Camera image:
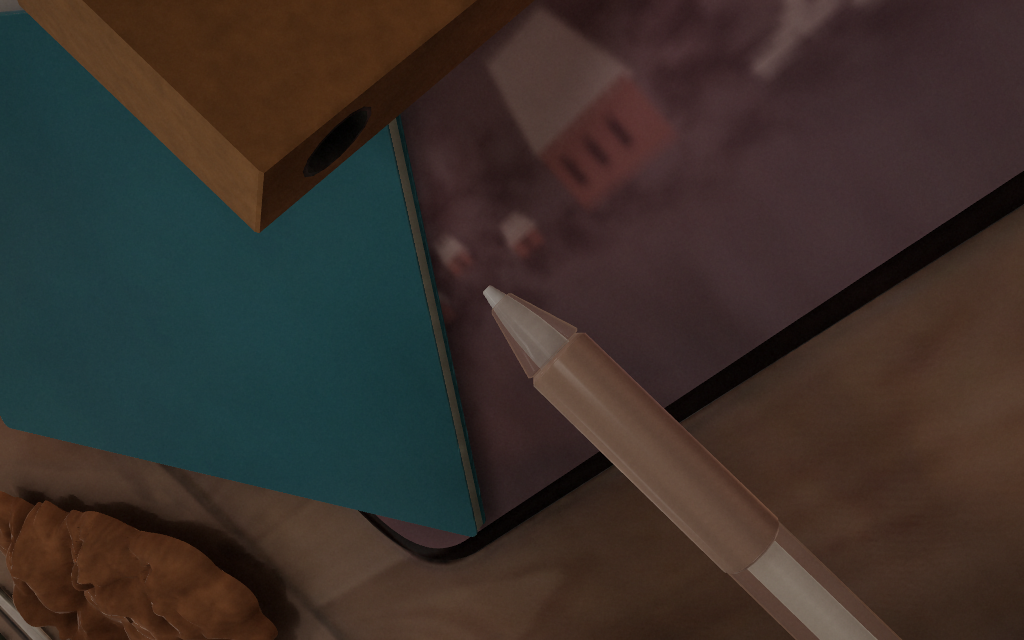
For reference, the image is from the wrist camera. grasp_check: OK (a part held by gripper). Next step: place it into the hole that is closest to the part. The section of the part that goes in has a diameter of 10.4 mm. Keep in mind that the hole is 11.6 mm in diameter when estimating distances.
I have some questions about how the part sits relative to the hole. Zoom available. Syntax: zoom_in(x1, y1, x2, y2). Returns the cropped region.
zoom_in(160, 0, 740, 580)
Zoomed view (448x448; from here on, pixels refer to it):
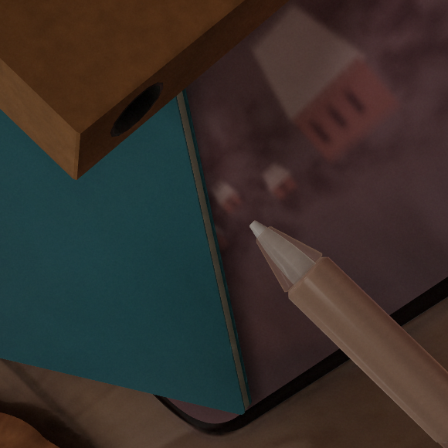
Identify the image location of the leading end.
x=252, y=223
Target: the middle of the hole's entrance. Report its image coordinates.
x=137, y=109
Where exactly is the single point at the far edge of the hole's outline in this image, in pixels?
x=143, y=115
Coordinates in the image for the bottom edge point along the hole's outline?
x=114, y=133
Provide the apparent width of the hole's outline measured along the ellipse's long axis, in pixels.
65
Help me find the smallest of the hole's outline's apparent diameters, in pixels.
17
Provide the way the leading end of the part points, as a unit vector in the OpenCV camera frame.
[-0.72, -0.69, 0.08]
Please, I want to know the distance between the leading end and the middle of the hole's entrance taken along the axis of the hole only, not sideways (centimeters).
2.85
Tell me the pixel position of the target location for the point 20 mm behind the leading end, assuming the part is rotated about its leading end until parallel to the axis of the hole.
x=330, y=299
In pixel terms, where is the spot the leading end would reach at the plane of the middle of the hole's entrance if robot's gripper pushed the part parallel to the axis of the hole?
x=139, y=113
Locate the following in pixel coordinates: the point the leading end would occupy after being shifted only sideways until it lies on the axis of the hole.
x=252, y=221
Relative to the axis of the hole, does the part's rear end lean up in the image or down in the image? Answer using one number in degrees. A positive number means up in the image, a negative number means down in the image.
0
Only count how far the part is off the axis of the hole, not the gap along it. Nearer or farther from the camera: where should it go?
nearer
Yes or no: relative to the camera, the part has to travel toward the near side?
Yes
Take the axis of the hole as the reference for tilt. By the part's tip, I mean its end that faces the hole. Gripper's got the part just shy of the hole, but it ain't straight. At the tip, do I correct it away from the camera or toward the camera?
Toward
